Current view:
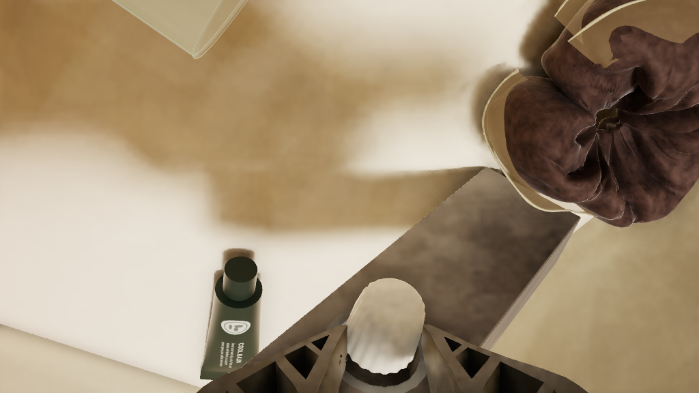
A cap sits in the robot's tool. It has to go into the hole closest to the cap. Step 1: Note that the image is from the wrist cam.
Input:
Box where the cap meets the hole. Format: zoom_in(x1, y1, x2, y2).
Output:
zoom_in(310, 213, 490, 393)
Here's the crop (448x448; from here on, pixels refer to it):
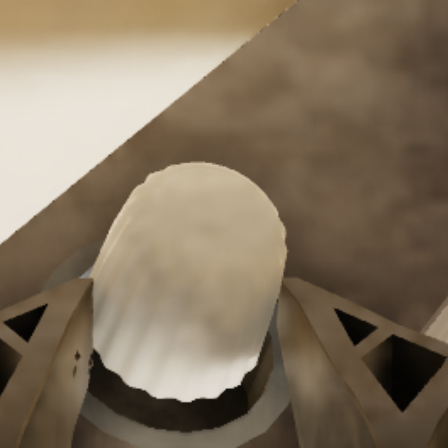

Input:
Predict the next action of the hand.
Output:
Tilt the cap's back end 4 degrees away from the camera, pivoting on its leading end. Then slide it straight in.

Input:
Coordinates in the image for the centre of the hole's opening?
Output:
(167, 336)

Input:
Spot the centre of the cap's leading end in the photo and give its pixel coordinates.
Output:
(172, 317)

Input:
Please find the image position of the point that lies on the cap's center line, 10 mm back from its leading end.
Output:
(200, 245)

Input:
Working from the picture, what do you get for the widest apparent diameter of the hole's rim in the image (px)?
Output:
221 px

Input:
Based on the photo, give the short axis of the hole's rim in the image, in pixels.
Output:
172 px

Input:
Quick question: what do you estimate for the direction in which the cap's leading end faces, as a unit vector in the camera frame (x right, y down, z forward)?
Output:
[-0.18, 0.73, 0.66]

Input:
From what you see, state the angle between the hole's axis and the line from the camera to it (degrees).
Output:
40 degrees

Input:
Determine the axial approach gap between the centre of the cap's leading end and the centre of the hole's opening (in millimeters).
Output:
3 mm

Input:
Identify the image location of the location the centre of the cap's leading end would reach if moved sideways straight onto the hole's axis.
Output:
(174, 313)

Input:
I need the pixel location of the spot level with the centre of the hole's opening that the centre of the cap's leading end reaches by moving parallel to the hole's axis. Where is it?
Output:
(164, 340)
